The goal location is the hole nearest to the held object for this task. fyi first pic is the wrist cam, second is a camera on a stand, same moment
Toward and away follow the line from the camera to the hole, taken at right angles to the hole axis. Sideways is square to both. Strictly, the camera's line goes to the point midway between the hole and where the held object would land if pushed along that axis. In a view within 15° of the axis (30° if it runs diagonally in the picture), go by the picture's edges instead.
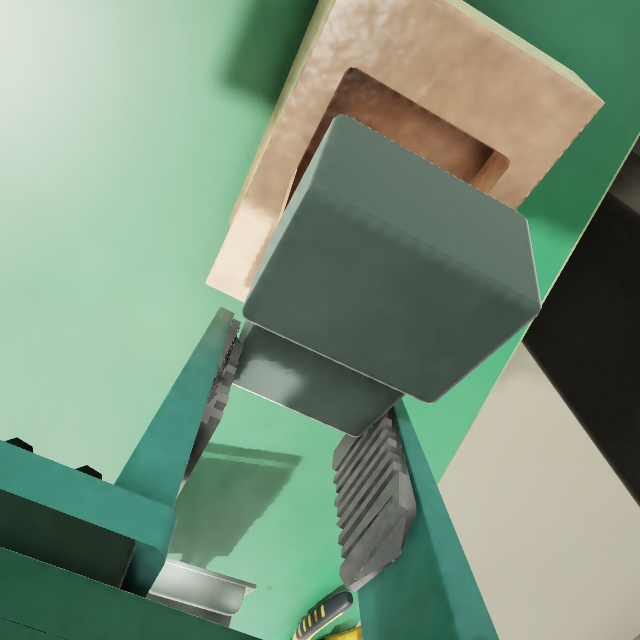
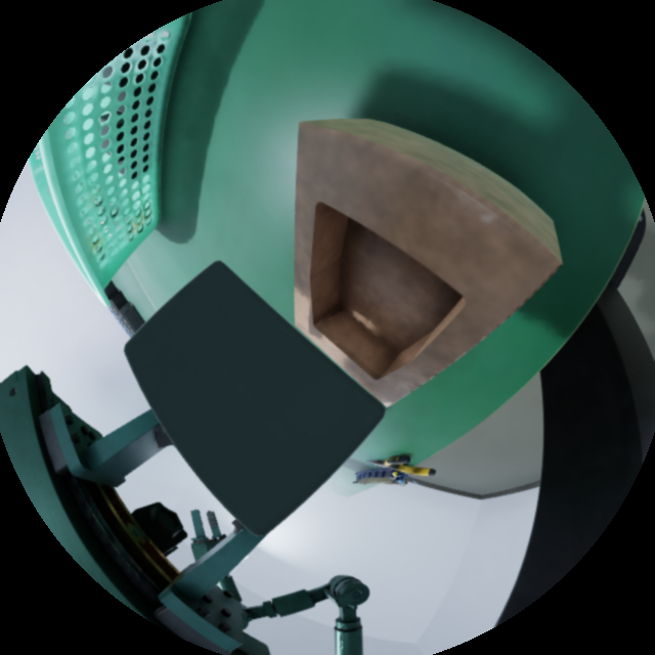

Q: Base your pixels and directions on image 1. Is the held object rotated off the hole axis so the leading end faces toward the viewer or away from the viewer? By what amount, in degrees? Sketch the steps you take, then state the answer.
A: If it were straight, the held object would be seen about 31° from end-on
It's seen about 38° from end-on
Its rear end leans 38 - 31 = 7° away from the viewer, so its leading end points toward the viewer
Answer: toward, 7 deg
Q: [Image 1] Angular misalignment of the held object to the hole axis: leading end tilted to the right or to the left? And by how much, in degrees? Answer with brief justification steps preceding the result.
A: Leading end at (364, 264)
30 mm back along its center line: (346, 355)
If it were straight, that would be at (353, 342)
The difference has a component of 5.2 px to the left
At about 5.01 px/mm, that's 5.2 / 5.01 = 1.0 mm
Its rear end leans asin(1.0 / 30) = 2° that way, so its leading end points to the right
Answer: right, 2 deg
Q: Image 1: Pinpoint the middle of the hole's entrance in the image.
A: (369, 215)
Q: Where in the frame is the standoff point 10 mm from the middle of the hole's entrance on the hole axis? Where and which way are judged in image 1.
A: (367, 232)
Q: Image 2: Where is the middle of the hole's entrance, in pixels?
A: (359, 313)
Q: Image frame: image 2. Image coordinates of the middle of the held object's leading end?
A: (301, 366)
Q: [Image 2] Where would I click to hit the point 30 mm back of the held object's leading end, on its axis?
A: (228, 438)
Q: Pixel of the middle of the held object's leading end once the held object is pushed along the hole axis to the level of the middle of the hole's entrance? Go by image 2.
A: (360, 313)
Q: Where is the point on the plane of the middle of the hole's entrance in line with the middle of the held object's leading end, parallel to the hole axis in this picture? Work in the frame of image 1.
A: (371, 214)
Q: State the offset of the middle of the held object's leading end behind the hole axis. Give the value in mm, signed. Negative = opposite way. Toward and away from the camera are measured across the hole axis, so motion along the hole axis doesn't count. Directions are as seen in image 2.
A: -0.7
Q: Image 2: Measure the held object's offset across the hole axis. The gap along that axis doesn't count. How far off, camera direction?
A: 0.7 mm too close to the camera.
